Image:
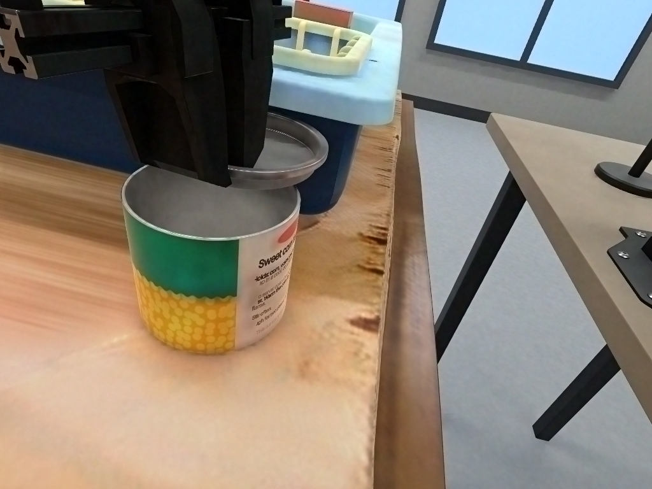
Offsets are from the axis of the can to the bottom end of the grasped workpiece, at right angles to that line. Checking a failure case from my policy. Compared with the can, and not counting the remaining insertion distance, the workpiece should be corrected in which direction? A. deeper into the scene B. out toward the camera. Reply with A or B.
B

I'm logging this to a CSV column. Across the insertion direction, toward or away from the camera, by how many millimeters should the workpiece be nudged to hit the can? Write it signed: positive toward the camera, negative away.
20

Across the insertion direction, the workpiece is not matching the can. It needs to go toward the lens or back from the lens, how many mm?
Toward the lens, 20 mm.

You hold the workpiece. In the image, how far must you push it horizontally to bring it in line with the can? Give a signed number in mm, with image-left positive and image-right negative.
+11 mm

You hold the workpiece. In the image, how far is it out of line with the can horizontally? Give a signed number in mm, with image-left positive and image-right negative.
-11 mm

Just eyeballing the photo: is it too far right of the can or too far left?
It's too far right.
